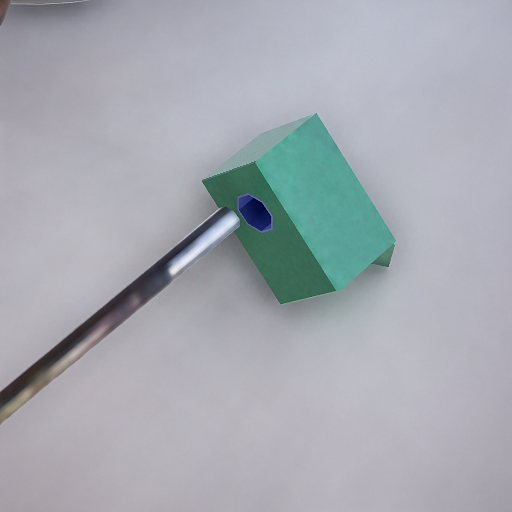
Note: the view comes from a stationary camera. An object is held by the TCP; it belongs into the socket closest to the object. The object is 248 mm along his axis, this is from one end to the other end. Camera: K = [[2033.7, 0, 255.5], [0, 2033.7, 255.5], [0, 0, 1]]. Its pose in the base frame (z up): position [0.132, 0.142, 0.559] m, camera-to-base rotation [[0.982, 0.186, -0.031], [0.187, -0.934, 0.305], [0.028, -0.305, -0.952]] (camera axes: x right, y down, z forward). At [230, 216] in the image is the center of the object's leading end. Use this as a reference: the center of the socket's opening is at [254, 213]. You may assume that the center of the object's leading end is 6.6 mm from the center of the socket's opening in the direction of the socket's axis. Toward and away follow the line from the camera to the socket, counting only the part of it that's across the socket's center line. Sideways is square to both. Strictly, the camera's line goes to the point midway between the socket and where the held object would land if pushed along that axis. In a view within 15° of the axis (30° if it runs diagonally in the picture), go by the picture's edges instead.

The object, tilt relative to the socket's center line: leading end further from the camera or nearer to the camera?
Nearer

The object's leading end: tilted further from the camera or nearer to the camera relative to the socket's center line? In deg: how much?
Nearer, 2°

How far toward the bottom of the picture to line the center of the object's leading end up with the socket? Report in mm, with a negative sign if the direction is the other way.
3.8

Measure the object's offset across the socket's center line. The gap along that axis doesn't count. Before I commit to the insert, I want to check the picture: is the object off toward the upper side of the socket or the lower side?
It's off toward the upper side in the picture.

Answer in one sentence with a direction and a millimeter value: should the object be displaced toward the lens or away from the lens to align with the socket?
It should be displaced 0.8 mm toward the lens.

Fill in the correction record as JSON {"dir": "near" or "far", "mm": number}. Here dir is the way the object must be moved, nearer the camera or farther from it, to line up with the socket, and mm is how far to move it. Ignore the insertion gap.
{"dir": "near", "mm": 0.8}

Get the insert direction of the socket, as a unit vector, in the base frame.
[0.52, 0.79, -0.32]

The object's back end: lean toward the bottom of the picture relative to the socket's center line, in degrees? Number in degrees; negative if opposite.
0

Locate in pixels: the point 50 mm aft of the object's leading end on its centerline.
[112, 314]

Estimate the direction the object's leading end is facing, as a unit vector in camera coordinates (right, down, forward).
[0.66, -0.56, 0.50]

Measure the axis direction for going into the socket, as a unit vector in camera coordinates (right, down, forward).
[0.65, -0.54, 0.53]

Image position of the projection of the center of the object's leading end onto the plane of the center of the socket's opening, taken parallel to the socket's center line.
[245, 204]

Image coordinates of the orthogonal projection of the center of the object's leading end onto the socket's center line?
[240, 225]

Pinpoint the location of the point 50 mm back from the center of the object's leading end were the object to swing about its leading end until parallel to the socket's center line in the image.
[113, 311]
